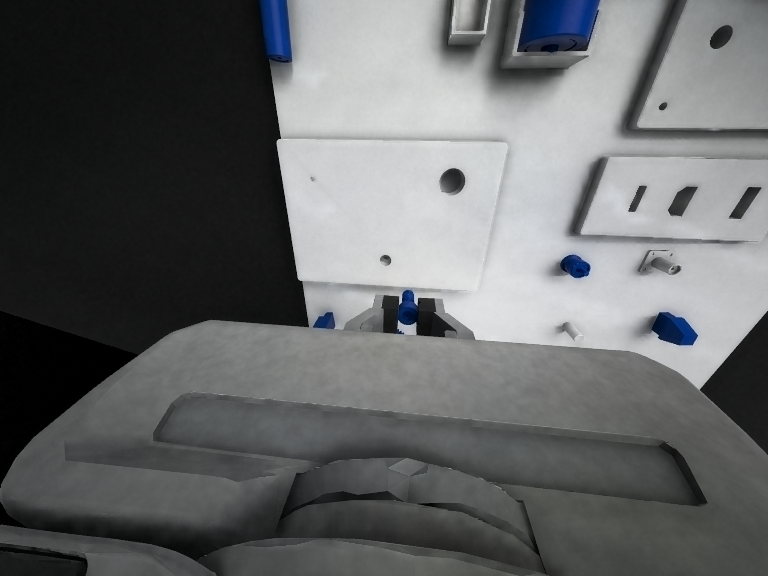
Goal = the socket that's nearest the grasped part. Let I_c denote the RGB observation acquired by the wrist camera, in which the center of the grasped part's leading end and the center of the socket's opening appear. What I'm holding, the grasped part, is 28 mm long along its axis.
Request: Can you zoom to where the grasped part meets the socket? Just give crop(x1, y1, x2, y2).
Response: crop(370, 230, 470, 330)
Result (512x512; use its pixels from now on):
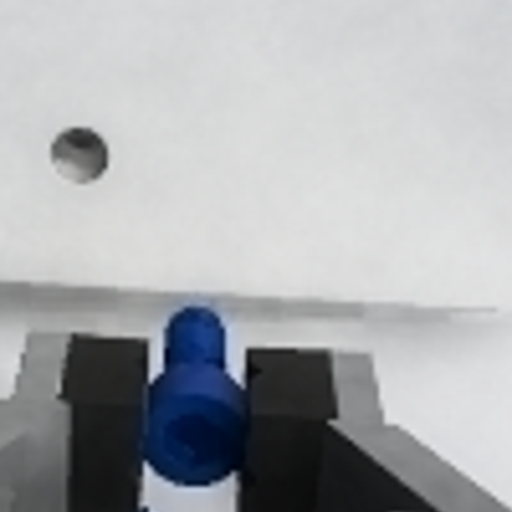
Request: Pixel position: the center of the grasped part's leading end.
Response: (195, 333)
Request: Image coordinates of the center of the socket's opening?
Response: (79, 156)
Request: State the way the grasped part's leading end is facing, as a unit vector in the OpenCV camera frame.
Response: [0.10, -0.41, 0.91]
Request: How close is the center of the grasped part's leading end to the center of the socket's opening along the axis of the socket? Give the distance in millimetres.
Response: 34.0 mm
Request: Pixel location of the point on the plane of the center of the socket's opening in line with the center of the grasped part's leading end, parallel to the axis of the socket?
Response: (199, 228)
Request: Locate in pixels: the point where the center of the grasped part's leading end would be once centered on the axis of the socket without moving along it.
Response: (54, 251)
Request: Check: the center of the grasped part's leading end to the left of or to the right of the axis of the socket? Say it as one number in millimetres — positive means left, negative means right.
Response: -20.1
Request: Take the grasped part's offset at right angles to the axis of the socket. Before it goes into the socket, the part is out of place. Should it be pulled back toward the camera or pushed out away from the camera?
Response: Pulled back
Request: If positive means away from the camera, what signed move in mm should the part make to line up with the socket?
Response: -9.3 mm
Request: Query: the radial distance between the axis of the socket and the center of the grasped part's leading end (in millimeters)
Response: 22.1
